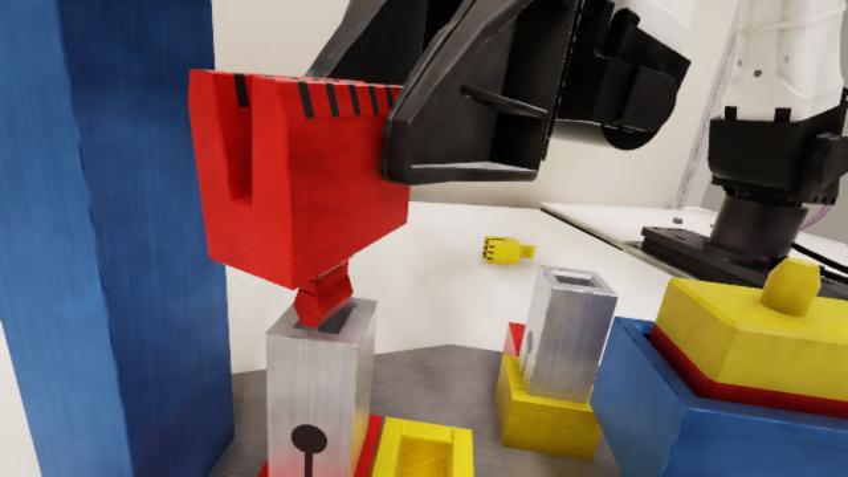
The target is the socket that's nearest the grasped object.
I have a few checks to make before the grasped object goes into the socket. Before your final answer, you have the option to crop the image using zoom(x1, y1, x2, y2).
zoom(170, 100, 460, 390)
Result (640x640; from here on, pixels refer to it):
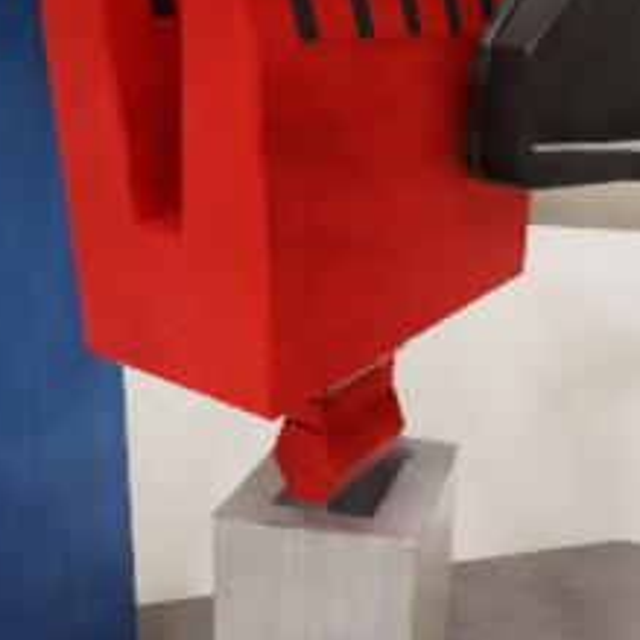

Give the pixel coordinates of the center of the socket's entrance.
(349, 474)

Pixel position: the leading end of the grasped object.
(342, 473)

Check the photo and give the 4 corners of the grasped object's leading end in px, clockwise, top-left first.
(282, 493), (357, 440), (396, 455), (324, 510)

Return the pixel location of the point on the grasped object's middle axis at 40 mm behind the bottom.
(339, 95)

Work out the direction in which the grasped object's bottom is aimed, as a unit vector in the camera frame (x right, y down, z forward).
[-0.09, 0.92, 0.39]

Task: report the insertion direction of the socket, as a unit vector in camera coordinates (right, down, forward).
[-0.11, 0.95, 0.31]

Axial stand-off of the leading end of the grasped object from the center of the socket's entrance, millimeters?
2 mm

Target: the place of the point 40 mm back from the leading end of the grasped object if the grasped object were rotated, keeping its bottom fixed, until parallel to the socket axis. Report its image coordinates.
(355, 92)

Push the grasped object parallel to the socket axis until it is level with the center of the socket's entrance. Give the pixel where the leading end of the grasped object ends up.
(341, 489)

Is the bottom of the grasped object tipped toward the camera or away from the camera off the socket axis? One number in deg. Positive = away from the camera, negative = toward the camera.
5

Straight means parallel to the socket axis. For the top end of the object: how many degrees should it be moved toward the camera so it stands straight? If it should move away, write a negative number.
-5°

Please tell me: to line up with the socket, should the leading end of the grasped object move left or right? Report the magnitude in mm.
right, 1 mm

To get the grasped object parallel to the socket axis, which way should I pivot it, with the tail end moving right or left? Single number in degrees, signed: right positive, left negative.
2

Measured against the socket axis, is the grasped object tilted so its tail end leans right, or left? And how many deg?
left, 2 degrees

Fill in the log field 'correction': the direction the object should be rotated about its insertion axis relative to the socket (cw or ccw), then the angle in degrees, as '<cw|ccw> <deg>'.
ccw 20

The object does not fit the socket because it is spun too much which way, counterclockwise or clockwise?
clockwise

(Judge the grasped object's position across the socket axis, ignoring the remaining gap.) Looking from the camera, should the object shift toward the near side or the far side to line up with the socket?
Far side

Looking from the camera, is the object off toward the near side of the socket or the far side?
Near side
